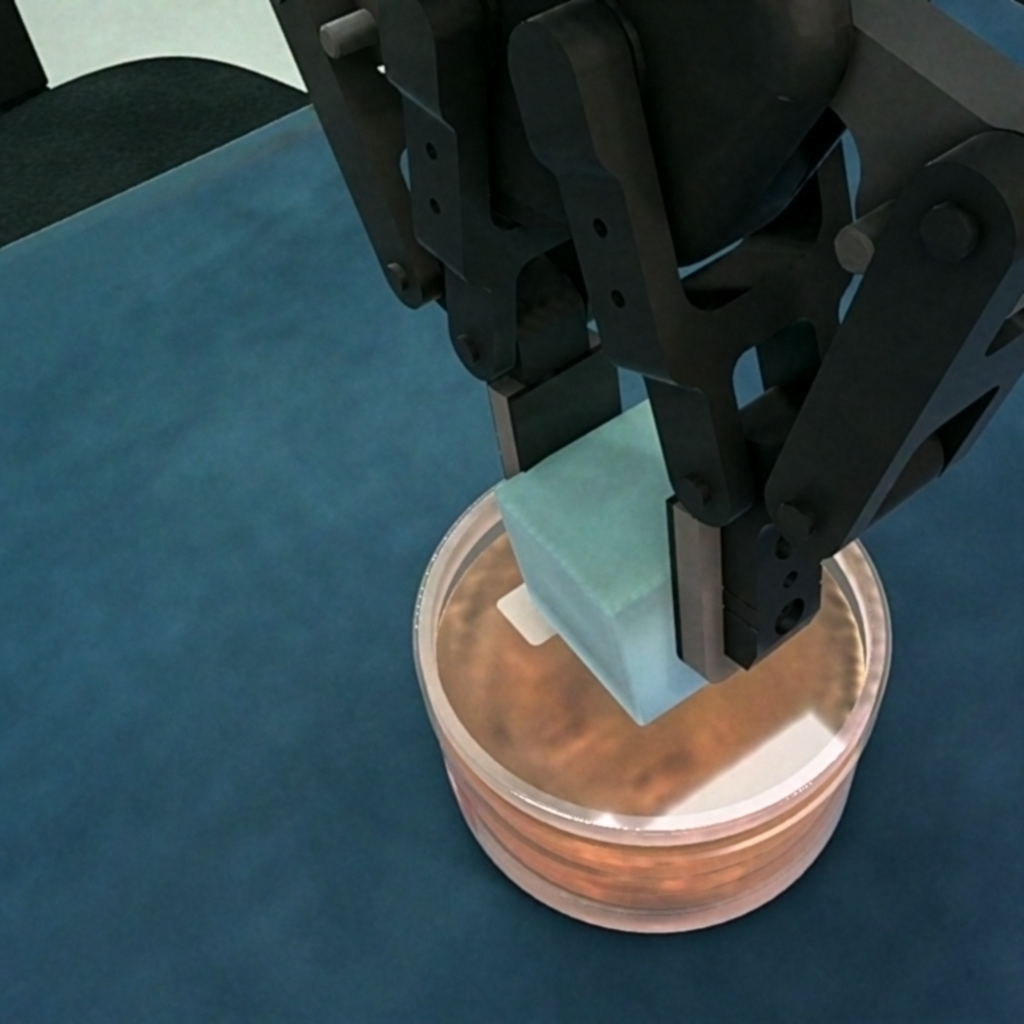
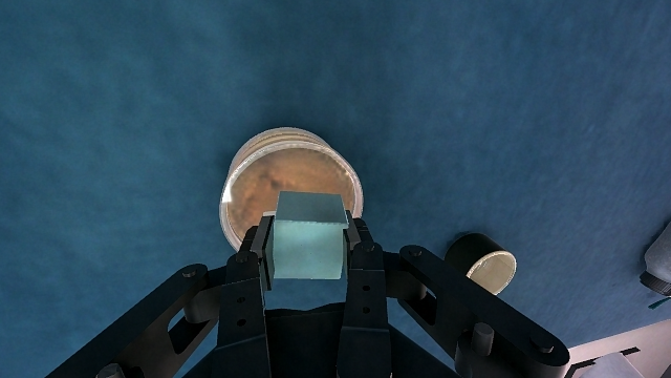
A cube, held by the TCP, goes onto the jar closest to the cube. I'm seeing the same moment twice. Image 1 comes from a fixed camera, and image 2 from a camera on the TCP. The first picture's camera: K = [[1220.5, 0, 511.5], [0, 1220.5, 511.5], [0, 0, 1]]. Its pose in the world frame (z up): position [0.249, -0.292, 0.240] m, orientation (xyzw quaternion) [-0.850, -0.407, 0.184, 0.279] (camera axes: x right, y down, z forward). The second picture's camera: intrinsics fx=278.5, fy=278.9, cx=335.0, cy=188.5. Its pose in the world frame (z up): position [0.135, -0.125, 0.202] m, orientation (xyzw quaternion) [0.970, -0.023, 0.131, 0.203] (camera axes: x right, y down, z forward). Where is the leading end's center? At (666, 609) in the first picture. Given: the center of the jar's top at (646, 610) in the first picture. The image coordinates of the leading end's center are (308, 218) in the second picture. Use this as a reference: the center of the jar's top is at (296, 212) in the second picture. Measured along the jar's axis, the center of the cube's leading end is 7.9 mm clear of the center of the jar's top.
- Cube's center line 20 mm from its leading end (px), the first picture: (649, 534)
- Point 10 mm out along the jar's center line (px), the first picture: (646, 579)
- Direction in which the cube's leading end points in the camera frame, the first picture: [0.23, 0.68, 0.70]
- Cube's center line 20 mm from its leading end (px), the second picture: (308, 239)
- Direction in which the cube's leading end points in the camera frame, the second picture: [-0.10, -0.45, 0.89]
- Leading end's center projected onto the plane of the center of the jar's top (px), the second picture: (306, 212)
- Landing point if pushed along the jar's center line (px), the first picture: (665, 633)

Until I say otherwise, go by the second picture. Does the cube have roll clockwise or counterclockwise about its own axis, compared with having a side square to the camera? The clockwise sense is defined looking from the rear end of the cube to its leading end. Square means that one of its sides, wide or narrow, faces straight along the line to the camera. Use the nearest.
Clockwise

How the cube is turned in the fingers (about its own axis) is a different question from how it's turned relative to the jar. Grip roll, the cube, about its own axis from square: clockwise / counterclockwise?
Clockwise

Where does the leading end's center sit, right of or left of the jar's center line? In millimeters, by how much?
5.7 mm right

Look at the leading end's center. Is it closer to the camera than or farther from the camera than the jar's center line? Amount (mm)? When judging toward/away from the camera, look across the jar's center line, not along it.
2.1 mm farther

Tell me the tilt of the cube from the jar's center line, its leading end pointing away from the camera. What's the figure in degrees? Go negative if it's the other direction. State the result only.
-1
